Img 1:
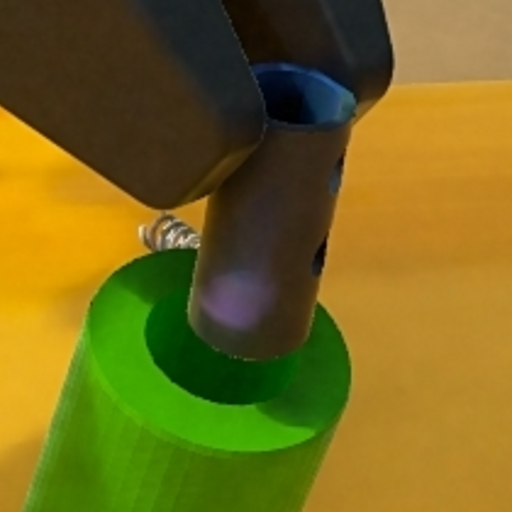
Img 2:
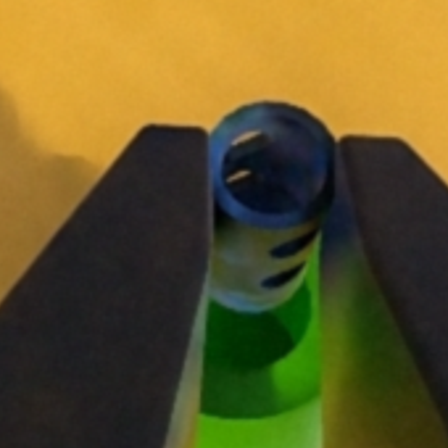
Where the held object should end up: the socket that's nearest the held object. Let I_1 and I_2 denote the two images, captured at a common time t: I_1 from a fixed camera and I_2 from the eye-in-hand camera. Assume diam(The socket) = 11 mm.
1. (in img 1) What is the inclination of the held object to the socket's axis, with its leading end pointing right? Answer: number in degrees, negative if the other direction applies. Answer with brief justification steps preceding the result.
Leading end at (248, 323)
10 mm back along its center line: (272, 200)
If it were straight, that would be at (290, 213)
The difference has a component of 21.2 px left
At about 15.16 px/mm, that's 21.2 / 15.16 = 1.4 mm
Its rear end leans asin(1.4 / 10) = 8° that way, so its leading end points right
So: 8

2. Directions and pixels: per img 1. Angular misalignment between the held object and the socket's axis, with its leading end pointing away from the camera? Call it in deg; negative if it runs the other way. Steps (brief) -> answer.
Leading end at (248, 323)
10 mm back along its center line: (272, 200)
If it were straight, that would be at (290, 213)
The difference has a component of 7.6 px farther from the camera
At about 9.69 px/mm, that's 7.6 / 9.69 = 0.8 mm
Its rear end leans asin(0.8 / 10) = 5° that way, so its leading end points closer to the camera
So: -5

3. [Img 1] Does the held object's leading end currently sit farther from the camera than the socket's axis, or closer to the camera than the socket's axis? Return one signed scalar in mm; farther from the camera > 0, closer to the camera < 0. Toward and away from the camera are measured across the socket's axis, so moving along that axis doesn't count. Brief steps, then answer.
Img 1: leading end at (248, 323), socket at (222, 343)
Img 2: leading end at (249, 258), socket at (239, 303)
Let g be the gap along the axis, d the offset away from img 1's camera, and s the offset to the right in img 1
s ≈ 1.2 mm
In img 1 it looks 1.9 mm out along the axis: 0.73 g + 0.68 d = 1.9
In img 2 it looks 3.3 mm out along the axis: 0.44 g - 0.59 d + 0.68 s = 3.3
Solving: g = 3.9 mm, d = -1.3 mm
So: -1.3

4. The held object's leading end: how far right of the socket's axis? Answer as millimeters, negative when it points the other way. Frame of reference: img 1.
1.2

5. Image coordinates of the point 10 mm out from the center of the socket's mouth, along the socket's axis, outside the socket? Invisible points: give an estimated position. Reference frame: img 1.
(261, 237)

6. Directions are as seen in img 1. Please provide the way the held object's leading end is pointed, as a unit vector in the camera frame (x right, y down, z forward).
[-0.18, 0.92, 0.36]

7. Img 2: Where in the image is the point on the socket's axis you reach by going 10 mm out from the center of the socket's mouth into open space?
(247, 239)

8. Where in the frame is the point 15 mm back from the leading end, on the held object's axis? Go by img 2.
(268, 182)

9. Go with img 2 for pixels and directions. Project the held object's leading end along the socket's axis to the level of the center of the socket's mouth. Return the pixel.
(245, 282)

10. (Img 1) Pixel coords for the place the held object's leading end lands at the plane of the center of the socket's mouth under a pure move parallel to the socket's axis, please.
(233, 363)

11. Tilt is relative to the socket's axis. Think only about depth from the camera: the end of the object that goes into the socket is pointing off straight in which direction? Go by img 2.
Away from the camera

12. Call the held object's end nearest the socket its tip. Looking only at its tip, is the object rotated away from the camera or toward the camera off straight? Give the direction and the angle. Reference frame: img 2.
Away from the camera, 9°

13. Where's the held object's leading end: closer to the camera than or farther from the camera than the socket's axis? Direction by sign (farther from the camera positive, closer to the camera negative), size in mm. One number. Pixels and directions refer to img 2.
1.8

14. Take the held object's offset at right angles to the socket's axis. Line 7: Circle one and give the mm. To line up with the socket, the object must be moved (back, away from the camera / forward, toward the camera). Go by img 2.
Forward, toward the camera, 1.8 mm
